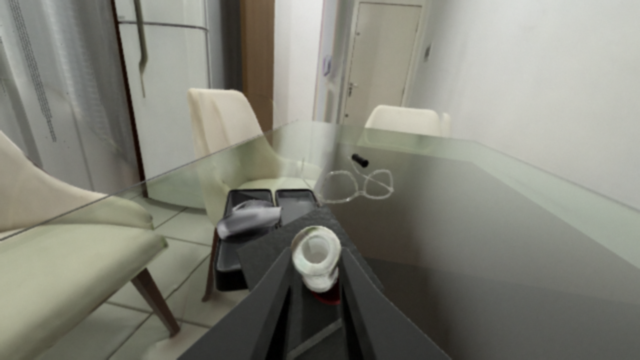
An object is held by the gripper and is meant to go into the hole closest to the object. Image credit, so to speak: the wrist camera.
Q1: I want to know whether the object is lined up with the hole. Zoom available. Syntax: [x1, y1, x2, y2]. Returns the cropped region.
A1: [260, 200, 380, 320]
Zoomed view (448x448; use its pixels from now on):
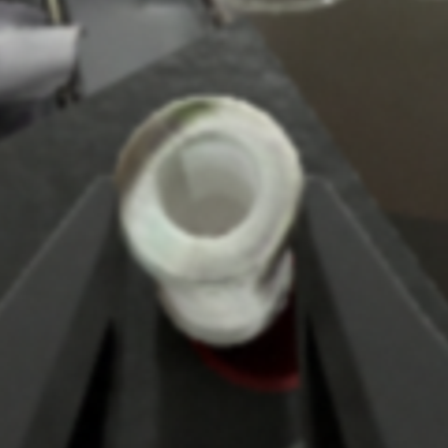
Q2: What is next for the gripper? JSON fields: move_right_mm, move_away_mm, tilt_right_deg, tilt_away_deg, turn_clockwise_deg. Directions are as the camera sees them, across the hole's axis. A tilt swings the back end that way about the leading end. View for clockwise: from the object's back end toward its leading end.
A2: {"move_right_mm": 7.0, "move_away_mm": -2.7, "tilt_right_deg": -1, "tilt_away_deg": 8, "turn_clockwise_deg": 0}
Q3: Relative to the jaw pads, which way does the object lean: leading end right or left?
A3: Right
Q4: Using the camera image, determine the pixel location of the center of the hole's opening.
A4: (270, 284)
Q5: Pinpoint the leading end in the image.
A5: (223, 270)
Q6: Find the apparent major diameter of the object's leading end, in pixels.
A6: 144 px
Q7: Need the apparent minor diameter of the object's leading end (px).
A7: 135 px
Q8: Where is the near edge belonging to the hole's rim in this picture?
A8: (289, 376)
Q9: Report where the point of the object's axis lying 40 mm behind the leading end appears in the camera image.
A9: (208, 209)
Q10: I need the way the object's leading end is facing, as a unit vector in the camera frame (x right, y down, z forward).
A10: [0.05, 0.52, 0.86]
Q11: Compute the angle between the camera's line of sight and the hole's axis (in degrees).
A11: 17 degrees
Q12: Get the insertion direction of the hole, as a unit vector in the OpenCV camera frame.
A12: [0.08, 0.62, 0.78]
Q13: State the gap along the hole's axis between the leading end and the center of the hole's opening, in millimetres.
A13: 3.2 mm
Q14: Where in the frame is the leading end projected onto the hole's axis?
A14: (270, 278)
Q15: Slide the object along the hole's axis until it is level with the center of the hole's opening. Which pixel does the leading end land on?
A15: (225, 277)
